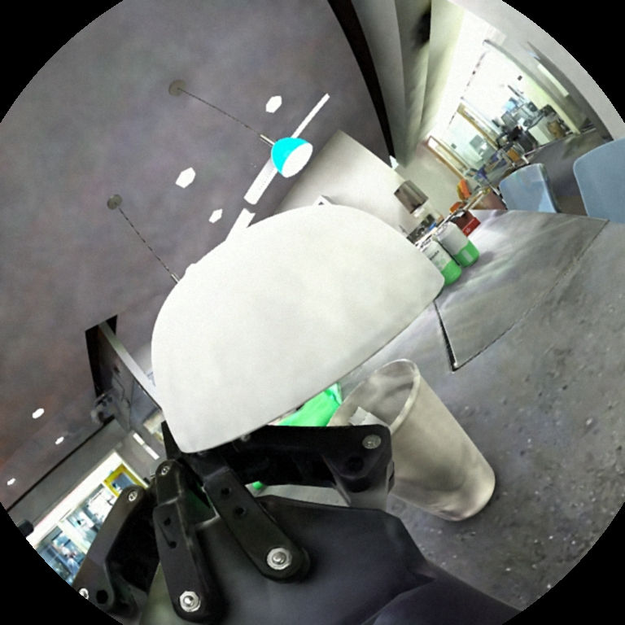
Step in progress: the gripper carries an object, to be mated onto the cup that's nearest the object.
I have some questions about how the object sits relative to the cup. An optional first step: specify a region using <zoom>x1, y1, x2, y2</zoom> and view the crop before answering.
<zoom>150, 160, 540, 550</zoom>
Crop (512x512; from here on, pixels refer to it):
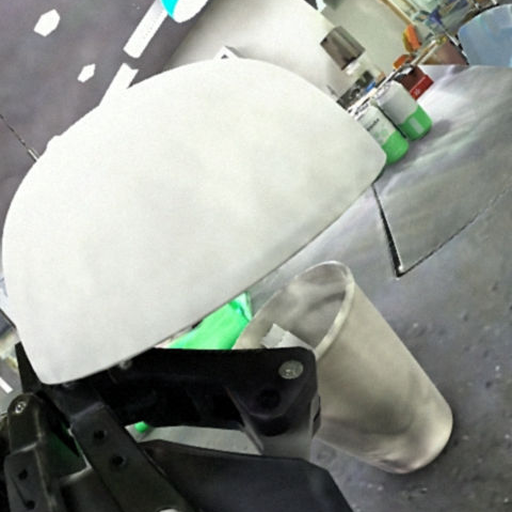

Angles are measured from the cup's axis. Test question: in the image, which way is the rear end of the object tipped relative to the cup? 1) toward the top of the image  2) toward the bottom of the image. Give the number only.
1

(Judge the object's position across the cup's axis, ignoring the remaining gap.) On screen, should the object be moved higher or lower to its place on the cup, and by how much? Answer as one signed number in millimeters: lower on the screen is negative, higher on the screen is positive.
+0.9 mm

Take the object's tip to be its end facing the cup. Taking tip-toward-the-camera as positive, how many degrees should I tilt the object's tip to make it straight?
-2 degrees

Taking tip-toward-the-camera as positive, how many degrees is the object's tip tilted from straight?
2 degrees

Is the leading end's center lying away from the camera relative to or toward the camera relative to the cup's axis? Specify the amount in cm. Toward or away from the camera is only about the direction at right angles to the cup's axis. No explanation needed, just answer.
1.83 cm toward

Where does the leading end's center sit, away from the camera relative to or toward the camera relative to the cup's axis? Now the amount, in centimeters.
1.83 cm toward

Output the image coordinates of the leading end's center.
(210, 263)

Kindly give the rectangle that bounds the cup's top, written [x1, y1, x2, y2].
[222, 260, 349, 397]

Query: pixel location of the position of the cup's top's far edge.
(261, 306)

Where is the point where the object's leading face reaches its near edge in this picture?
(246, 293)

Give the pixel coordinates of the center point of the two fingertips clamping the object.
(42, 352)

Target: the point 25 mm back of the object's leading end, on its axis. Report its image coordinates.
(179, 215)

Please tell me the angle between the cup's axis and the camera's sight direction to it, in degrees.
66

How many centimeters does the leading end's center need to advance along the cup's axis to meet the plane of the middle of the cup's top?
5.31 cm

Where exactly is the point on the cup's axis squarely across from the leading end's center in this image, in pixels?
(208, 258)

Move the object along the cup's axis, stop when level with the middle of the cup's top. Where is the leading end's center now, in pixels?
(292, 336)

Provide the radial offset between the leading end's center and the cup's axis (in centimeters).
1.84
